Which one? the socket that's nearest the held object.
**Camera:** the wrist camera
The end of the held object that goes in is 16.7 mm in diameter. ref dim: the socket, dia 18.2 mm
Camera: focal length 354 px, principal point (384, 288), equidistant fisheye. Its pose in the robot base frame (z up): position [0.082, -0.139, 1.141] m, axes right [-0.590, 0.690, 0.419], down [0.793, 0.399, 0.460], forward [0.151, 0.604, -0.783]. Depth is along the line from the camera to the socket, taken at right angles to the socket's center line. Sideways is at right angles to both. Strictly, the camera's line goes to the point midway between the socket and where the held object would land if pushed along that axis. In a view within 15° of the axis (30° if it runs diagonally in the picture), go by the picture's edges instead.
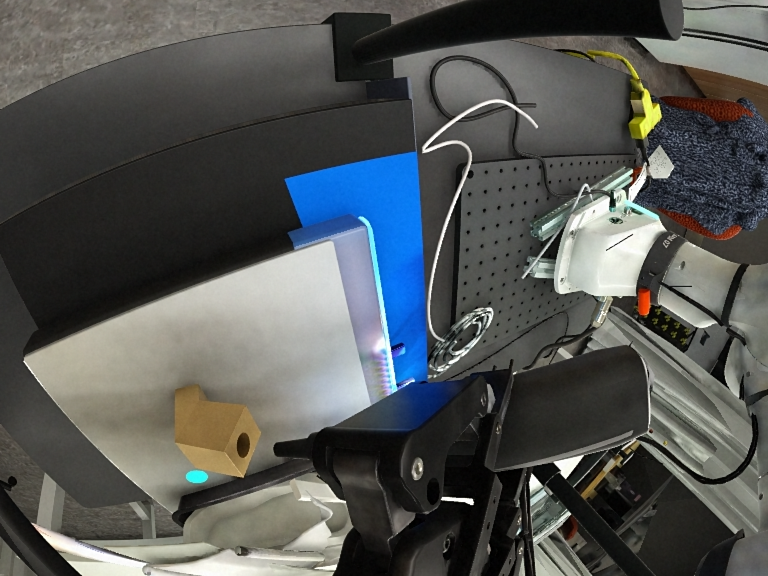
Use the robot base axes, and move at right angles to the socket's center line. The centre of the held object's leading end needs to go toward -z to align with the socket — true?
yes
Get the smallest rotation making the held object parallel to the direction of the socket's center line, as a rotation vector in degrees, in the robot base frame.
[-8, 4, -14]
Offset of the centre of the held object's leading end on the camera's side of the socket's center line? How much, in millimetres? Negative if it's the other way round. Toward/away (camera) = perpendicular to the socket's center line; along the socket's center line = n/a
4
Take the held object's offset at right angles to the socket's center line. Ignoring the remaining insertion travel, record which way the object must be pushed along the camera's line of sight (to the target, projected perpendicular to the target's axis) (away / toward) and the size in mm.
Away, 4 mm
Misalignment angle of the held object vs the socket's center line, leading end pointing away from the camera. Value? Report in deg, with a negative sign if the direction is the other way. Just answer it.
16
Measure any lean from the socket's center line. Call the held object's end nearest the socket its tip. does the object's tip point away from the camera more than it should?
yes
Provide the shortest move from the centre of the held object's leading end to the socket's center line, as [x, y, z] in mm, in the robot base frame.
[1.5, 3.2, -1.8]
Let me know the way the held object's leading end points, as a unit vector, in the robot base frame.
[0.79, -0.33, -0.51]
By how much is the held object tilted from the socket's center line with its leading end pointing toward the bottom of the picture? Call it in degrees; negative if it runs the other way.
6
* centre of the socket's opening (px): (243, 445)
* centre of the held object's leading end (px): (278, 449)
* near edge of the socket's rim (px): (236, 444)
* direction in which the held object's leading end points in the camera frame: [-0.91, 0.26, 0.32]
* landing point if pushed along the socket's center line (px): (240, 445)
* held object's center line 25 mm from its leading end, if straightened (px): (314, 452)
